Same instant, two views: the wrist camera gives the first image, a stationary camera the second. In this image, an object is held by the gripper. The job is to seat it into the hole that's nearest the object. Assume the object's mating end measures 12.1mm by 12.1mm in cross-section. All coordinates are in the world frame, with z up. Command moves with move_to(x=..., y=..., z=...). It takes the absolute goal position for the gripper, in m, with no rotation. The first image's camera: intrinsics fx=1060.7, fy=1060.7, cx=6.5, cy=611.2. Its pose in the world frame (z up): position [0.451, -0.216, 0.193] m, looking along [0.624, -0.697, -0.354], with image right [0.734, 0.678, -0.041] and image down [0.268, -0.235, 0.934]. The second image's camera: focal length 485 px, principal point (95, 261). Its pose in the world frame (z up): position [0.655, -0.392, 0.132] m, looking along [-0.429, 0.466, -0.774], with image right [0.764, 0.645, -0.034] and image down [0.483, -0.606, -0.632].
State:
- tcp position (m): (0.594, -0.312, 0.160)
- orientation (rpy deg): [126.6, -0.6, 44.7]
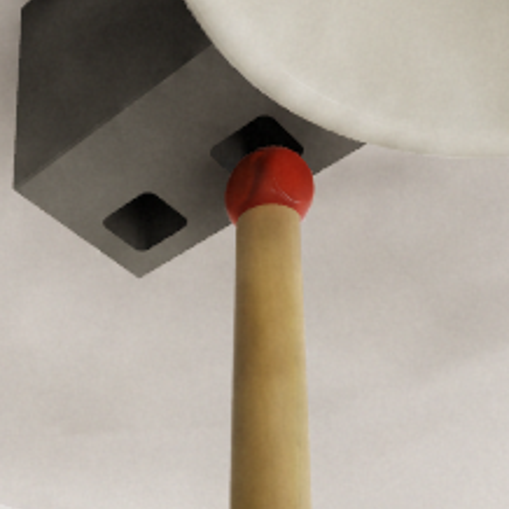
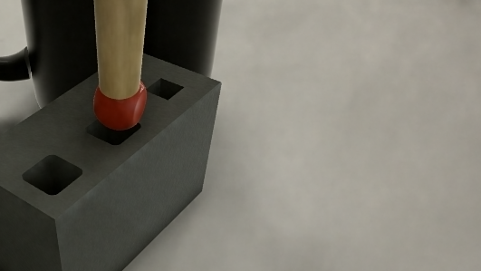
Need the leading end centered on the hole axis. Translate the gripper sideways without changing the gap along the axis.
move_to(x=0.593, y=-0.314, z=0.160)

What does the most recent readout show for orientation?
[126.6, -0.6, 44.7]
